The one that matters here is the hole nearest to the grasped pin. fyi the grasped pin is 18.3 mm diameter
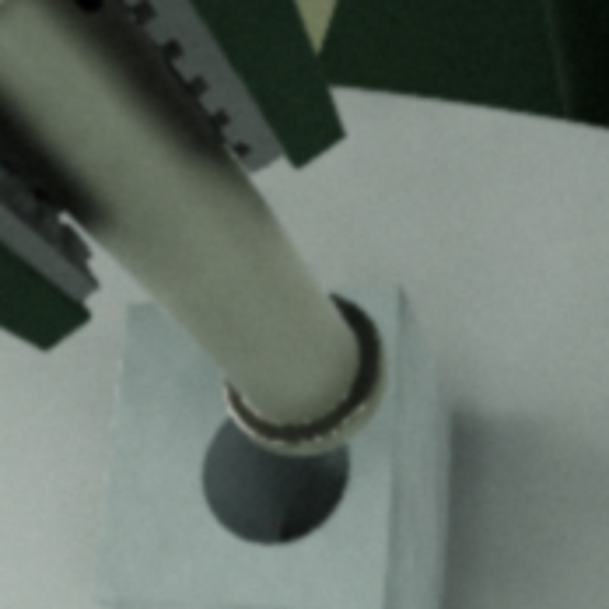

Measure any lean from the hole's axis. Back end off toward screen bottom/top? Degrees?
Toward screen top, 4°

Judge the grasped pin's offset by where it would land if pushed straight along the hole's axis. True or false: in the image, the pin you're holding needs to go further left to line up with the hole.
True

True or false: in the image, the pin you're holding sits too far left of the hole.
False

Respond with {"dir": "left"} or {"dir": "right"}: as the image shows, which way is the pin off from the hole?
{"dir": "right"}

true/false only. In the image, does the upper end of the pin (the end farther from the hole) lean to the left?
true
